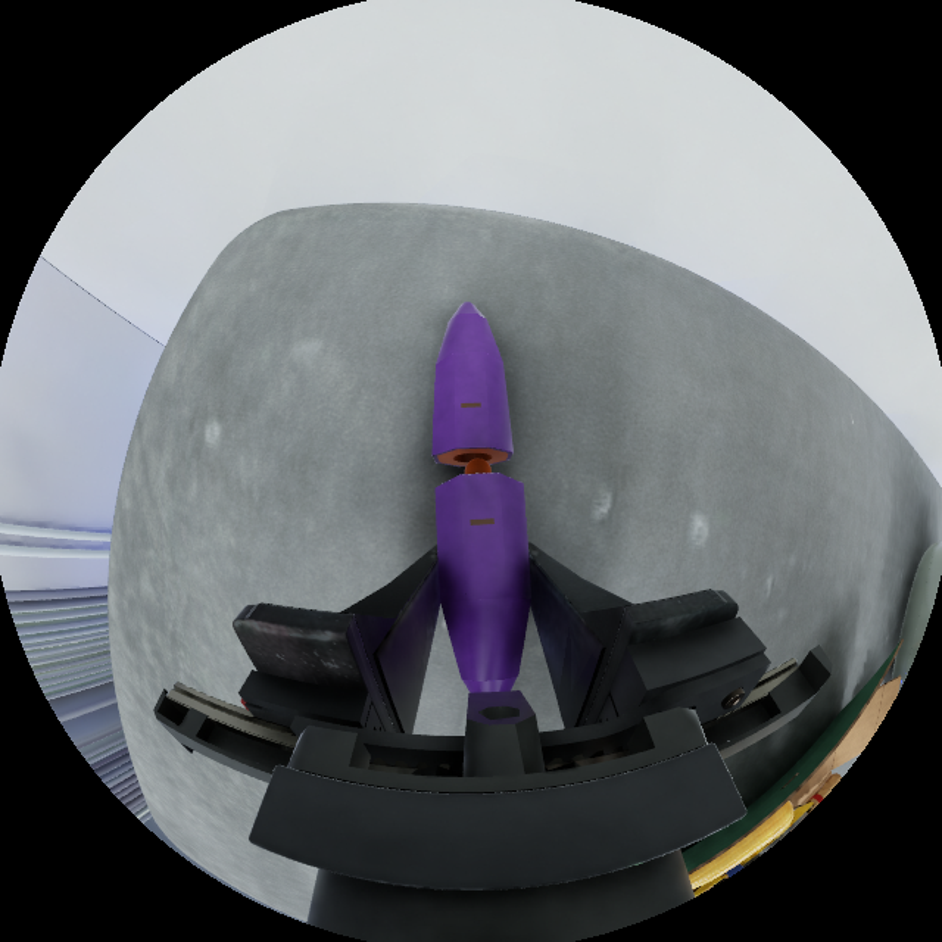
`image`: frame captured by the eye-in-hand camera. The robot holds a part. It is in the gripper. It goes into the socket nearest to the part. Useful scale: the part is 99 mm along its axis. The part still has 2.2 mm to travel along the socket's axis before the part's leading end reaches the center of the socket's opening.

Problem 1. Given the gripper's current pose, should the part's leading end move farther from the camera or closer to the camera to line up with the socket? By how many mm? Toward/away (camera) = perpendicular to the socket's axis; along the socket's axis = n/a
Can't tell exactly from this view: probably between 4.0 mm closer and 8.0 mm farther. I'd look again from closer, or from another side.
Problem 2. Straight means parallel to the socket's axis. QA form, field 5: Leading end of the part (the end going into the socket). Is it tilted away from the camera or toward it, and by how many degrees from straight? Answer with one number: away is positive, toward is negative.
17°
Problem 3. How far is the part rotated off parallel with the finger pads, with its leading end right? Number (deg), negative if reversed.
-1
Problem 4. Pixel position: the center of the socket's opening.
(472, 457)
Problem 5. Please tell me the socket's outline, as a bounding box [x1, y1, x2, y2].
[453, 453, 491, 461]
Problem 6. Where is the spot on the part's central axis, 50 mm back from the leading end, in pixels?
(484, 580)
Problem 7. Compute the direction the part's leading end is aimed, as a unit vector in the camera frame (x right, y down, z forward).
[-0.04, -0.88, 0.47]
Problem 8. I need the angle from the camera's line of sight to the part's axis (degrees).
60°
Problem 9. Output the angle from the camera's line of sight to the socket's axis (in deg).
77°
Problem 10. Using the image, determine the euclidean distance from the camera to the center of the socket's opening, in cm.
14.5 cm
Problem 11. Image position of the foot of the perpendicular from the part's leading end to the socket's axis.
(473, 462)
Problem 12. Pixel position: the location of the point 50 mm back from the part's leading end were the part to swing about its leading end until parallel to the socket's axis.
(481, 580)
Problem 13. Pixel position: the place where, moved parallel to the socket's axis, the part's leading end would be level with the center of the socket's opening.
(477, 455)
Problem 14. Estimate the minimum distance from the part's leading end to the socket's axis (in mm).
4.8 mm
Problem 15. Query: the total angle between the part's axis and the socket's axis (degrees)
17°
